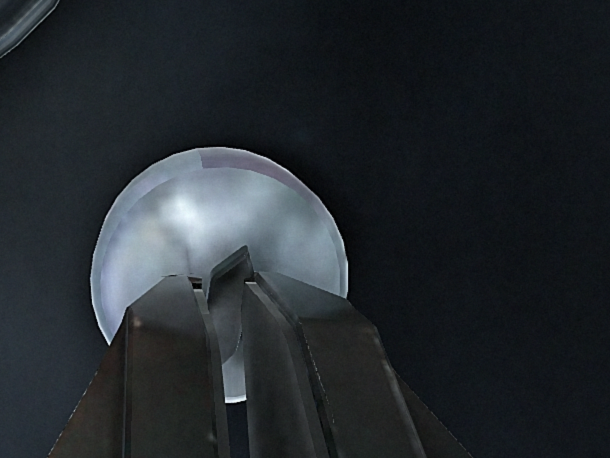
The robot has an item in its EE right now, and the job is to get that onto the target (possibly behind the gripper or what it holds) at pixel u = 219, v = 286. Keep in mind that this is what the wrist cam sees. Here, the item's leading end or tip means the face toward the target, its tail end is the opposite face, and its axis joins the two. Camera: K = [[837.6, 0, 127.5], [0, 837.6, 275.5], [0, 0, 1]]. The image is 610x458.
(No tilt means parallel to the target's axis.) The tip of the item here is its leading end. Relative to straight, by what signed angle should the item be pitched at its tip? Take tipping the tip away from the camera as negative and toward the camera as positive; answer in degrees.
-16°
